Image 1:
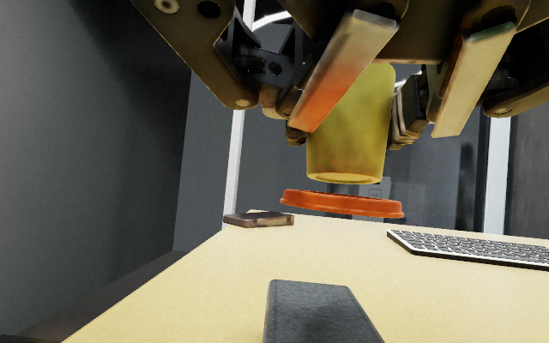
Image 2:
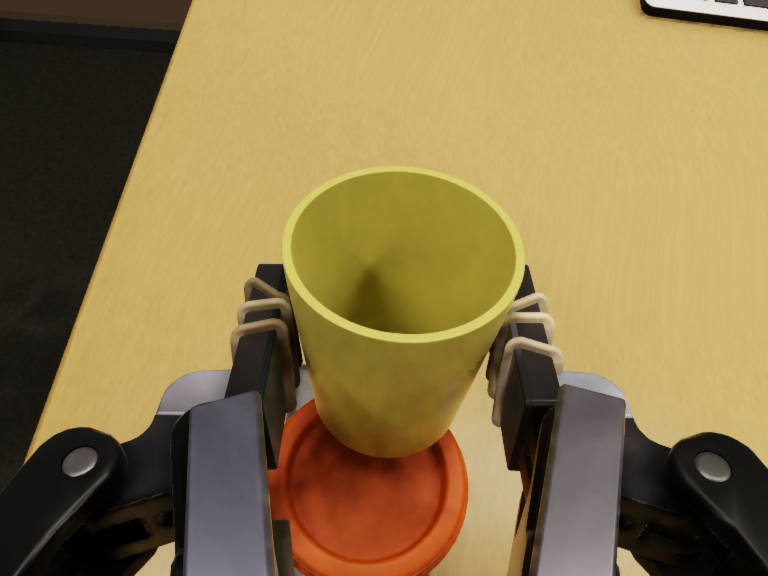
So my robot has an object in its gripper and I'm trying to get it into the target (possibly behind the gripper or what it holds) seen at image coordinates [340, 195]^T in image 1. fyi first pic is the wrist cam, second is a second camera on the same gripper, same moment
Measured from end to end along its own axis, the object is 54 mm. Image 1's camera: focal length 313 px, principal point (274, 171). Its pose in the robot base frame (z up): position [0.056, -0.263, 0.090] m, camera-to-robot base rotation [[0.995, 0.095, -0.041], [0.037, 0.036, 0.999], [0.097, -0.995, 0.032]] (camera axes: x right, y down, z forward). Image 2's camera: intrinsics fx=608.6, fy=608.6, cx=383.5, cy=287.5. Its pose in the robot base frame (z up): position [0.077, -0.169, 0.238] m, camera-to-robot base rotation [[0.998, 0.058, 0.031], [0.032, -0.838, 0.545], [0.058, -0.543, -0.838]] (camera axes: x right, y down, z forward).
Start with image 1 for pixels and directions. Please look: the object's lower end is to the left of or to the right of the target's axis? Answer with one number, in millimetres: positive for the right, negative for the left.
0.3
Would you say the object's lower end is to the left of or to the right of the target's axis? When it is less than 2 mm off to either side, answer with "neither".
neither
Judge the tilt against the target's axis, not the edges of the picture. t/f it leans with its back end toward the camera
false
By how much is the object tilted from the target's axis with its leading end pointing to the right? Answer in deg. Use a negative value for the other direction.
1.5
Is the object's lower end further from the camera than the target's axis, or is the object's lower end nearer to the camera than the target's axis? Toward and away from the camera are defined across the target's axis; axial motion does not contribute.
further
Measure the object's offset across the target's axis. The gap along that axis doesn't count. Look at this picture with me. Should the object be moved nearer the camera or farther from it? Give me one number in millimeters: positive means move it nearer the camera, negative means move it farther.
+19.3 mm
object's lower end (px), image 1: (343, 179)
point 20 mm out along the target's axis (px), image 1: (345, 149)
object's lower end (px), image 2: (386, 391)
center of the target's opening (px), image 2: (367, 475)
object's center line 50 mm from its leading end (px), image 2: (402, 256)
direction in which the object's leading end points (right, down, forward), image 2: [-0.06, 0.64, 0.76]
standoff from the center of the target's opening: 7.7 mm
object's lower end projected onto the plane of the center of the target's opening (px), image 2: (384, 403)
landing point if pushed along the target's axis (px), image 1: (341, 194)
